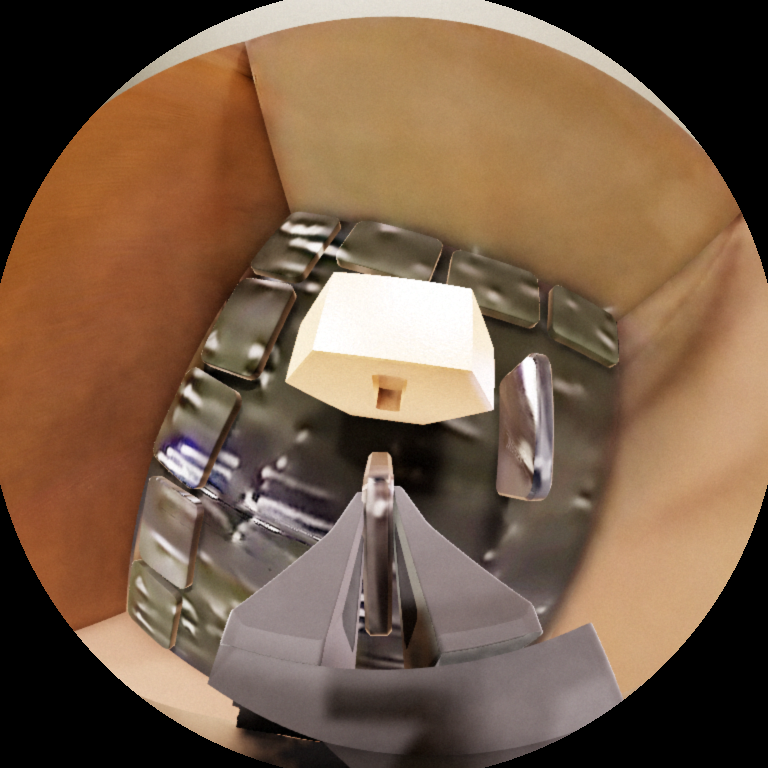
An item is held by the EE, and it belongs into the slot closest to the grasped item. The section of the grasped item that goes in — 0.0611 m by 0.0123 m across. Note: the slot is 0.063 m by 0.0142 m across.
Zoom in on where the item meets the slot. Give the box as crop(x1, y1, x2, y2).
crop(180, 328, 620, 768)
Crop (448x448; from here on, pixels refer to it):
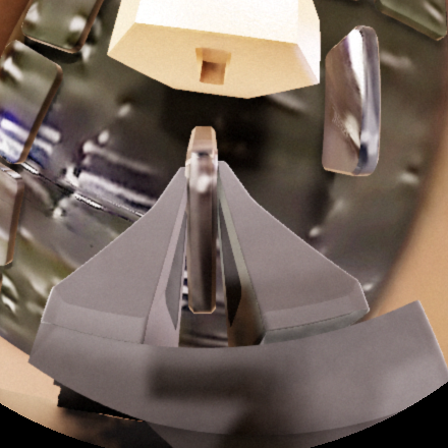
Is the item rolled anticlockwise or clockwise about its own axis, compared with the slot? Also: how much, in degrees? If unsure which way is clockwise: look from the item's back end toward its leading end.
0.9° clockwise
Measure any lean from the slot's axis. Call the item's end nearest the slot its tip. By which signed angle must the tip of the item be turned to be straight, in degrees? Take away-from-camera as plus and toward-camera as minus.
+14.4°
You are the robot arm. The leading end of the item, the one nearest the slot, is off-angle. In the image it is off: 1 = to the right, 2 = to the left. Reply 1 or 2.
2
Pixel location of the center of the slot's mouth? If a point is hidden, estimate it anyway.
(212, 70)
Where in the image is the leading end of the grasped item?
(202, 135)
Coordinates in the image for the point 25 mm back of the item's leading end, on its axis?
(203, 185)
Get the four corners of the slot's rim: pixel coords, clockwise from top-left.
(195, 46), (233, 51), (223, 85), (199, 82)
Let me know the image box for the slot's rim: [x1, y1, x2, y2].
[195, 46, 233, 85]
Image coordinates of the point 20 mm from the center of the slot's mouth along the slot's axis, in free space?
(206, 112)
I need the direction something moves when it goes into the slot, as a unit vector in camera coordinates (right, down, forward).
[0.14, -0.95, 0.29]
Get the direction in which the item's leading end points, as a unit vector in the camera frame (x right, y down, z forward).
[0.00, -1.00, 0.05]
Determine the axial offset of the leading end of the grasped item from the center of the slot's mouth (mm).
30.5
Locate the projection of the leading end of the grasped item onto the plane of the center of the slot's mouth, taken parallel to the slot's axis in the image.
(211, 70)
